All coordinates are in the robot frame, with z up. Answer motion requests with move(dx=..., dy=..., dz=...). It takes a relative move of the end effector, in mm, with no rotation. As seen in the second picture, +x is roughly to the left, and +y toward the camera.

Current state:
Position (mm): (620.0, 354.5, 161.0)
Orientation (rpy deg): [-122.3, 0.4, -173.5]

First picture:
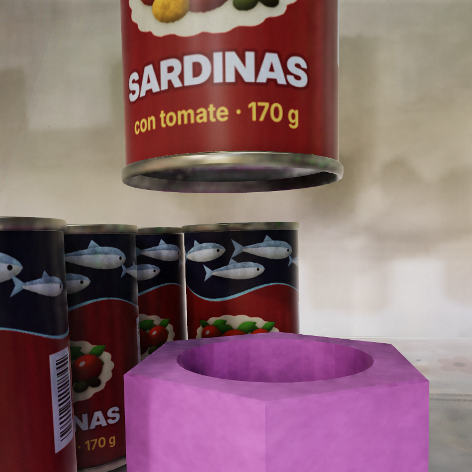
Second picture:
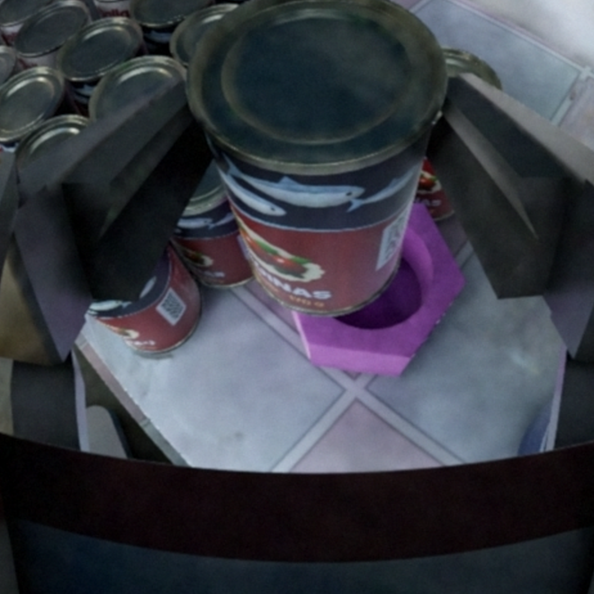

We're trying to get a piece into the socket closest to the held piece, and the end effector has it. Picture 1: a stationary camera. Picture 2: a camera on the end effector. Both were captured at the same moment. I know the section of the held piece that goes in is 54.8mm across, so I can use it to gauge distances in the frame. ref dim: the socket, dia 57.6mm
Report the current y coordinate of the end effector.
354.5 mm
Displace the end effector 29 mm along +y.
move(dx=0.0, dy=29.0, dz=0.0)
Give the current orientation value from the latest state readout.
[-122.3, 0.4, -173.5]
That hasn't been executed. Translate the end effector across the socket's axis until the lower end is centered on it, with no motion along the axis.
move(dx=-19.2, dy=-12.6, dz=0.0)
